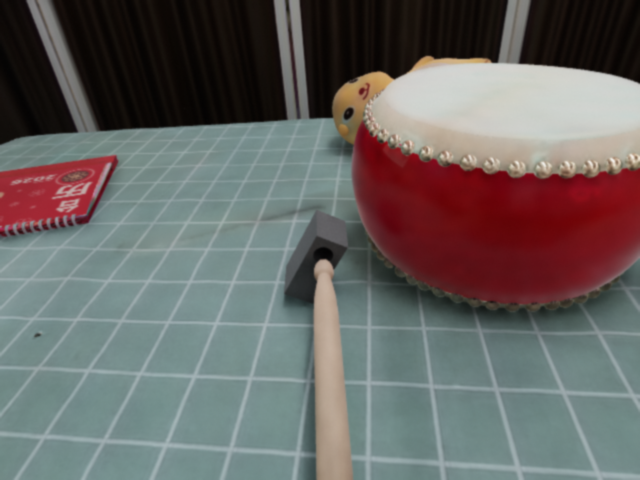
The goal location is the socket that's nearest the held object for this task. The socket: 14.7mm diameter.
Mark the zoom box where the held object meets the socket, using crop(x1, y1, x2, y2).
crop(290, 230, 390, 330)
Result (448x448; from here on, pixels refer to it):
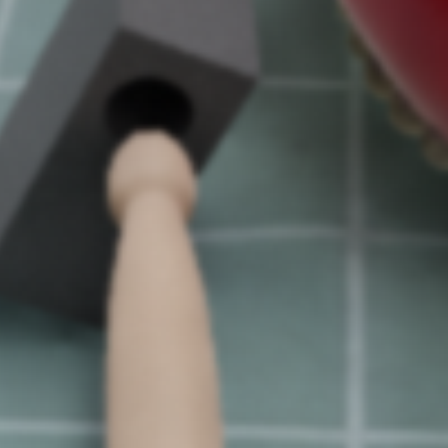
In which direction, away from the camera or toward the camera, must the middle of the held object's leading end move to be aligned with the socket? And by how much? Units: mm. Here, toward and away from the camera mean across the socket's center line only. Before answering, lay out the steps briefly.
Leading end at (149, 145), socket at (148, 114)
Gap along the axis ≈ 2.2 mm
Pushed straight in, it lands at (148, 137)
Its miss has a component of 23.5 px away from the camera
Scale that way ≈ 4.81 px/mm
Offset = 23.5 / 4.81 = 4.9 mm
Answer: toward, 4.9 mm
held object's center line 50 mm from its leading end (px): (160, 355)
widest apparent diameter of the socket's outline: 90 px
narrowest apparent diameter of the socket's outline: 71 px
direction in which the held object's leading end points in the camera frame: [-0.03, -0.55, 0.83]
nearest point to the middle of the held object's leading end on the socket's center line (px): (148, 122)
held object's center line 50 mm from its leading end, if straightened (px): (155, 362)
